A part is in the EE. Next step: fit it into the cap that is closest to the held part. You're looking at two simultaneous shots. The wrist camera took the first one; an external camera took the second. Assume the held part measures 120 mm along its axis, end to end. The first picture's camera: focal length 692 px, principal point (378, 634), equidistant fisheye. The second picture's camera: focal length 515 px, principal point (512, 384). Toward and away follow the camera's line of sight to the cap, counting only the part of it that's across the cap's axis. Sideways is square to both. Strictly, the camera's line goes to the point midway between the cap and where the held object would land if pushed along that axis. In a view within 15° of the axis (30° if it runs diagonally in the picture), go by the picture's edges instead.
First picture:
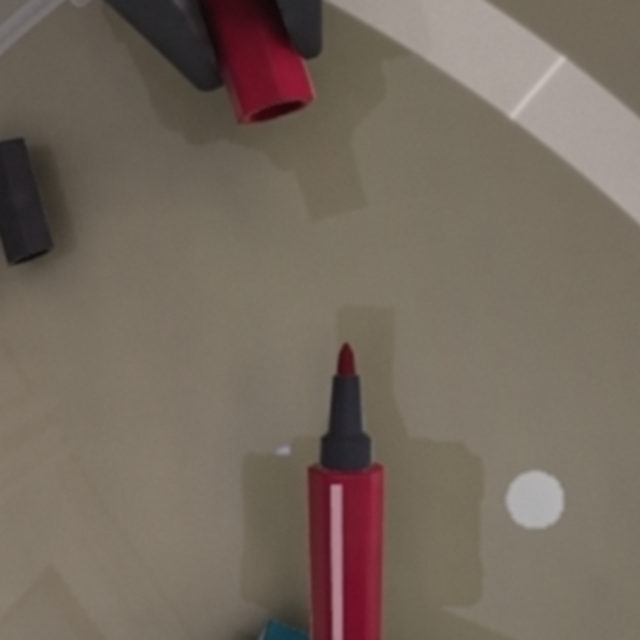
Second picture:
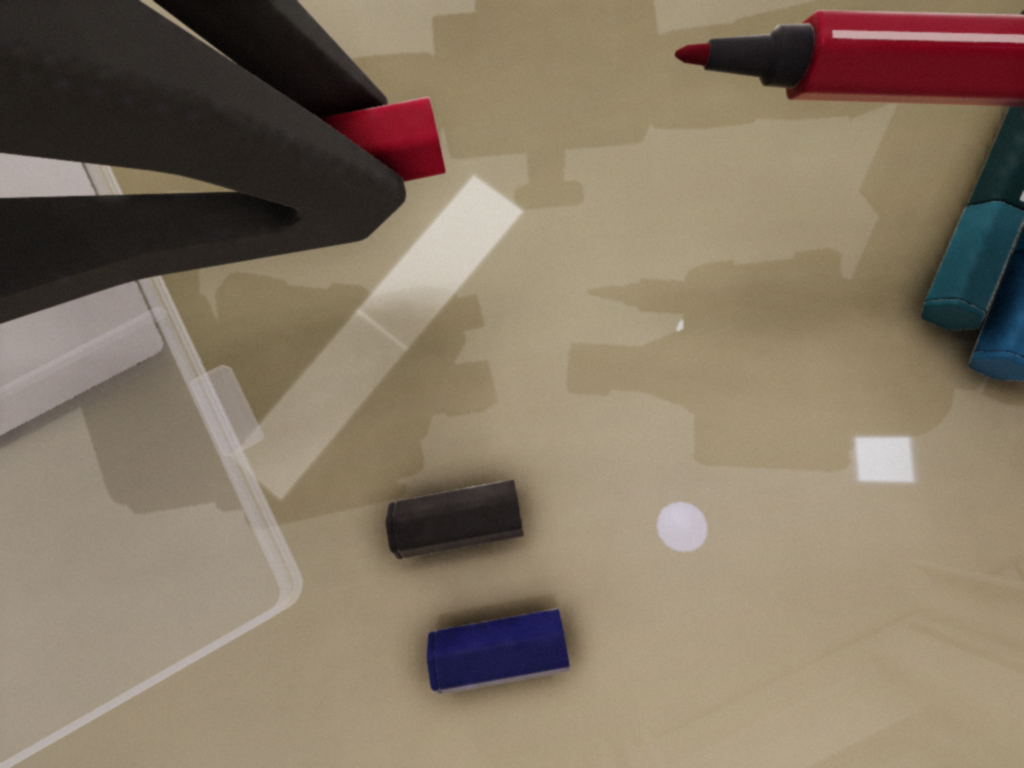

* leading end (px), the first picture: (346, 342)
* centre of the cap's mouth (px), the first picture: (276, 111)
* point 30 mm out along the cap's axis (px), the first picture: (336, 302)
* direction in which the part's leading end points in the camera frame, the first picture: [0.02, -0.88, -0.48]
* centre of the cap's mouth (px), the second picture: (437, 135)
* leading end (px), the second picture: (674, 53)
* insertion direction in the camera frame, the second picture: [-0.97, 0.22, -0.05]
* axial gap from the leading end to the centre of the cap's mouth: 35 mm
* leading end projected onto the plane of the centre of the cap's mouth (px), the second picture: (430, 101)
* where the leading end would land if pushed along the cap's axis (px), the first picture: (270, 100)
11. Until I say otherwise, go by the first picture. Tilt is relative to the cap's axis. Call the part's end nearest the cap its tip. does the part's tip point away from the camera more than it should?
yes
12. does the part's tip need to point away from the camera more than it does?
no
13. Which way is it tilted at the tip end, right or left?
right
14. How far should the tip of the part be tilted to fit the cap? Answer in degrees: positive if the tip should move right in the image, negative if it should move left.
-17°
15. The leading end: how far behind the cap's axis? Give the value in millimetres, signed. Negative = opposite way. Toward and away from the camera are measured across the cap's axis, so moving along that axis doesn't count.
-7
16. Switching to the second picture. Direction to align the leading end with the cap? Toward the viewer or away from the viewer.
away
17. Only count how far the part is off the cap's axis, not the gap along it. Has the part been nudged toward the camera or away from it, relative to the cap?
Toward it
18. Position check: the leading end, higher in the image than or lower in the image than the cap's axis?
higher
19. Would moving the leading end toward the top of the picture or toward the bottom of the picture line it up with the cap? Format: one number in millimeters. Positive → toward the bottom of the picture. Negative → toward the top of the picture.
+4
